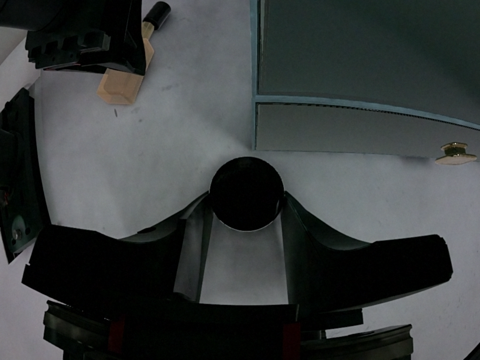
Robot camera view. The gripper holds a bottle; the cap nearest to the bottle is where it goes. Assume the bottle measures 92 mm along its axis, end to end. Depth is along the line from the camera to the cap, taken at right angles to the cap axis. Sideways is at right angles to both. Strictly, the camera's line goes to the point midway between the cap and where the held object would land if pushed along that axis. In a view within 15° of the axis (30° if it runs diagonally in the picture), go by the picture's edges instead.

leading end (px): (147, 26)
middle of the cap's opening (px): (150, 24)
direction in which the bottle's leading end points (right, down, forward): [0.18, -0.97, 0.14]
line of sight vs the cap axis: 55 degrees
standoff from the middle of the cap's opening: 4 mm
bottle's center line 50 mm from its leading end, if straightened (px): (124, 62)
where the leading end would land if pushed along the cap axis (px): (148, 24)

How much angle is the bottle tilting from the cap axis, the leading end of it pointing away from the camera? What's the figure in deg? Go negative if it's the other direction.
+5

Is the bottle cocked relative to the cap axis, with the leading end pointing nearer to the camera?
no
